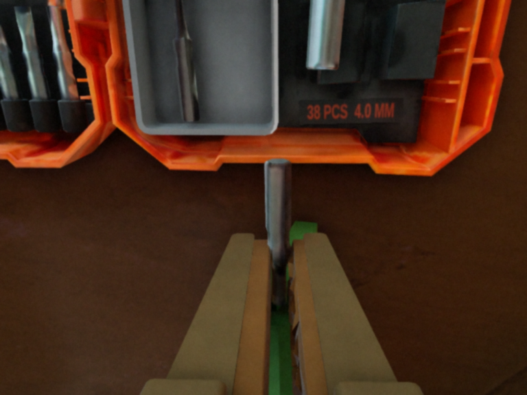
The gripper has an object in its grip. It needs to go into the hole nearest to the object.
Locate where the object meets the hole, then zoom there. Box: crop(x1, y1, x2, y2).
crop(190, 160, 400, 370)
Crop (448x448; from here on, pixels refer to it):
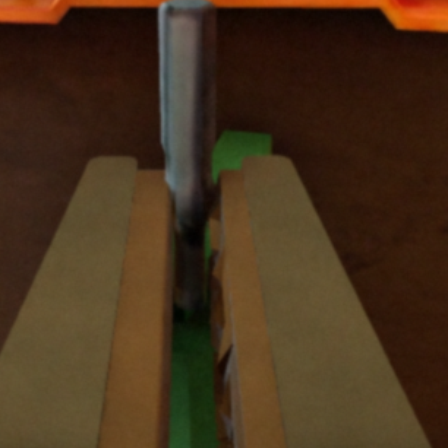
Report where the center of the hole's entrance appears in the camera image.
x=168, y=304
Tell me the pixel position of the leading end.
x=190, y=303
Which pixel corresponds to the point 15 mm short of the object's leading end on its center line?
x=188, y=153
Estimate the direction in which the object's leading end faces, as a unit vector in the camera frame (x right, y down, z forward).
[0.02, 0.94, 0.33]
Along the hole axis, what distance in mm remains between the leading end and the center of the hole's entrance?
2 mm
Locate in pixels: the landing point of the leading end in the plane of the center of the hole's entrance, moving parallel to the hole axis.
x=190, y=324
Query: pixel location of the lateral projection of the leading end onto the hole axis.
x=167, y=283
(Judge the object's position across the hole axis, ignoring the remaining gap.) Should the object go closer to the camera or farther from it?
Farther
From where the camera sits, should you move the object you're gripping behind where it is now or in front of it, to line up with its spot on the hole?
Behind
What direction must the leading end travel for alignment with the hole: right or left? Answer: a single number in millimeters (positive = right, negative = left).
-2
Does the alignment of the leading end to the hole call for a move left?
Yes
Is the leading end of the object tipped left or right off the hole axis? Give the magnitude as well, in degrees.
Left, 1°
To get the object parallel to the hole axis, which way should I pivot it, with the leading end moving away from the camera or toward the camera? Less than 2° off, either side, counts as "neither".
neither
